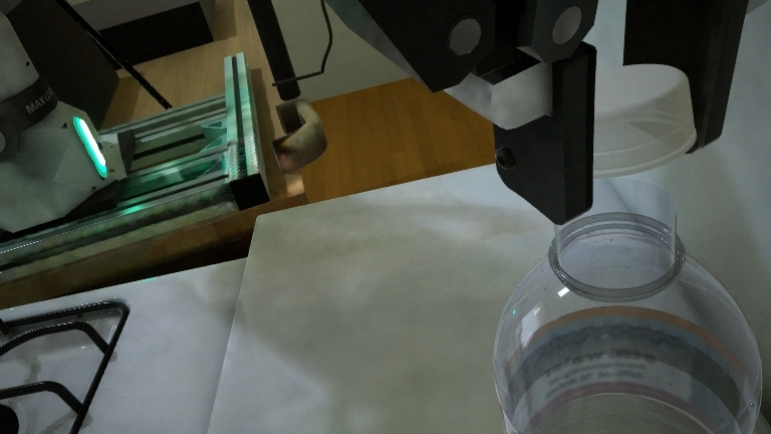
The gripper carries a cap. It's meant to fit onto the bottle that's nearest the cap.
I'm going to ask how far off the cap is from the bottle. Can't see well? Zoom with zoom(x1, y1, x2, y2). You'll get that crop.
zoom(380, 80, 710, 410)
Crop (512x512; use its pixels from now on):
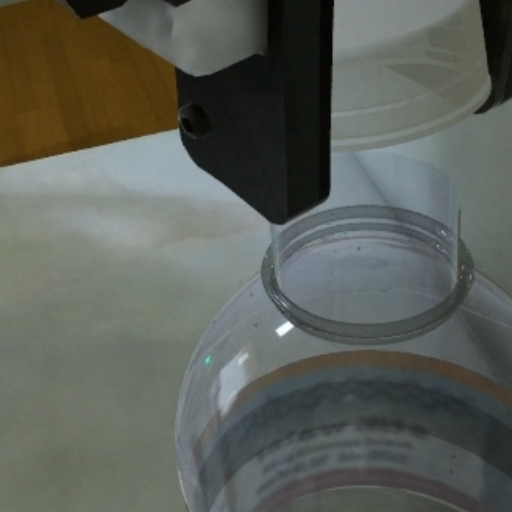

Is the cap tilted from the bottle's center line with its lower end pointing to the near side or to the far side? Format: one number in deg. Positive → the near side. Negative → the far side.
8

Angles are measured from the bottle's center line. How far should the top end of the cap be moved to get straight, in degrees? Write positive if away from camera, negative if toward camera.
-8°

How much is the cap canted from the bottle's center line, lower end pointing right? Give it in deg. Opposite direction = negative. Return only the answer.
6

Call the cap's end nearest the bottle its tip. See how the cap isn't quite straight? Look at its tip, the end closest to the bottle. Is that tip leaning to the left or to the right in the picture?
Right

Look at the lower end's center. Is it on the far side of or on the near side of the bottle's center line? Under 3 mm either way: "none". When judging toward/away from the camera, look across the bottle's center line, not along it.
none

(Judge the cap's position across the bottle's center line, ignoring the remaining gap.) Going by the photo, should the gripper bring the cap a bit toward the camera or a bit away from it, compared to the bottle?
A bit toward the camera, 1.0 mm.
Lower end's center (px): [368, 102]
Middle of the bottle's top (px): [363, 260]
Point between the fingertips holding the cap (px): [351, 132]
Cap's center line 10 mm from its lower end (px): [356, 29]
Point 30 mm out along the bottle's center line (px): [355, 75]
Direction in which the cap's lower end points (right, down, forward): [0.29, 0.87, 0.41]
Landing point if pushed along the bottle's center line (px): [373, 256]
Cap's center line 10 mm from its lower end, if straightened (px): [366, 32]
